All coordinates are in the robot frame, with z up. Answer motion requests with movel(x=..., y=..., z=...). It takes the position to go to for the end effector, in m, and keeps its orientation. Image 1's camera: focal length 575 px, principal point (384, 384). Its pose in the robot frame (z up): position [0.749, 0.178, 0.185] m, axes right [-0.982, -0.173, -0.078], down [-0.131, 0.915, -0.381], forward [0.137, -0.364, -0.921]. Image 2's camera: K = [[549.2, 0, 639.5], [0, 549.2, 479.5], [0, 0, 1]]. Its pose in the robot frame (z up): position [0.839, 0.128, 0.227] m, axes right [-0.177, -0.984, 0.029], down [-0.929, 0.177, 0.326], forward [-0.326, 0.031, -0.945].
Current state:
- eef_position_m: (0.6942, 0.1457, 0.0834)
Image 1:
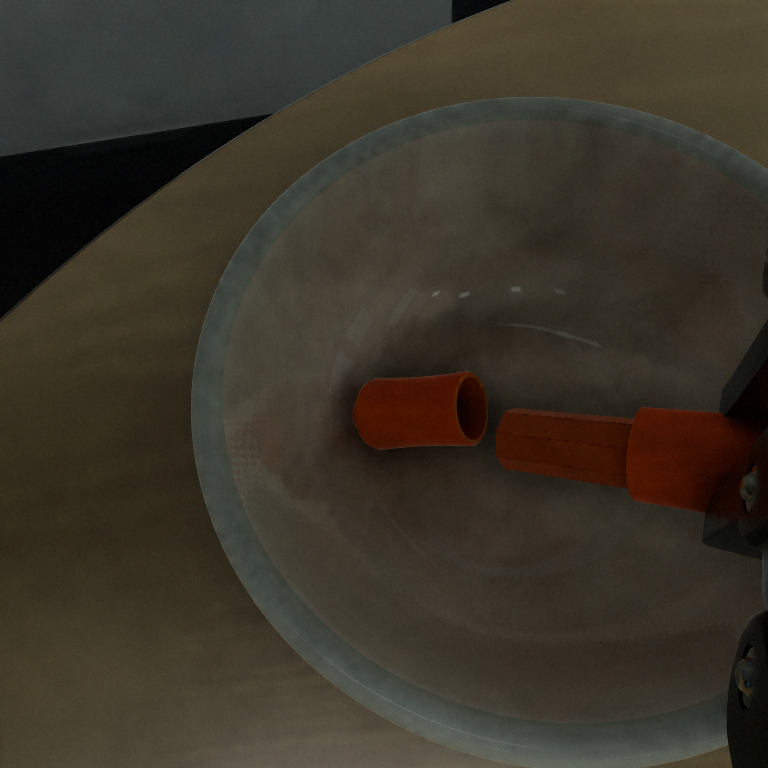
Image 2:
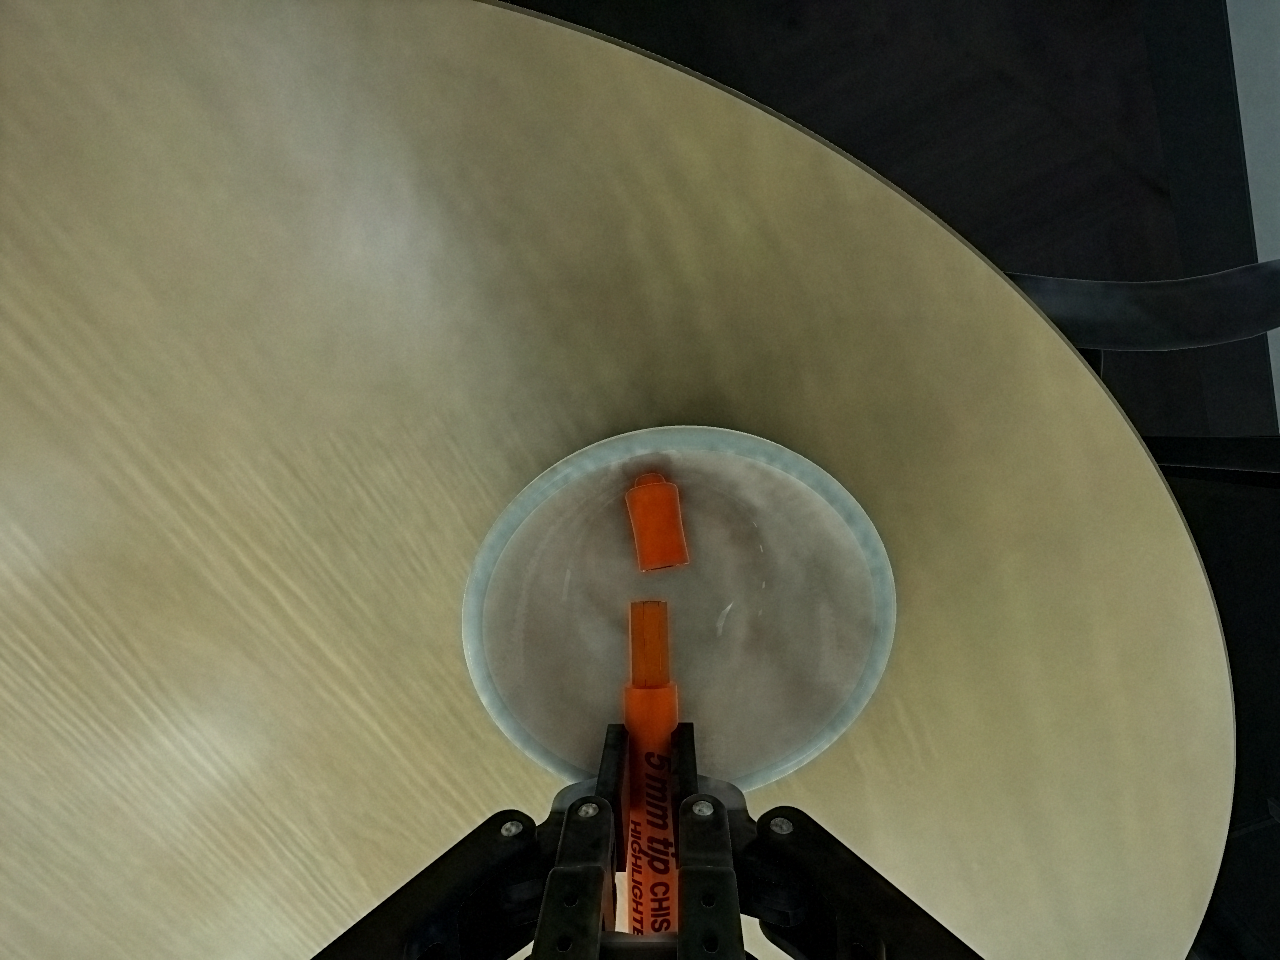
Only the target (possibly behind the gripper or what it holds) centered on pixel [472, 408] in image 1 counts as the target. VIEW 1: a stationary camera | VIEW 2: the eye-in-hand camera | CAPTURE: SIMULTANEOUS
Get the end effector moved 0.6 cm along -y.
movel(x=0.6942, y=0.1397, z=0.0834)
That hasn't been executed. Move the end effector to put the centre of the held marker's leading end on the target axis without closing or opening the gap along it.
movel(x=0.6939, y=0.1378, z=0.0829)
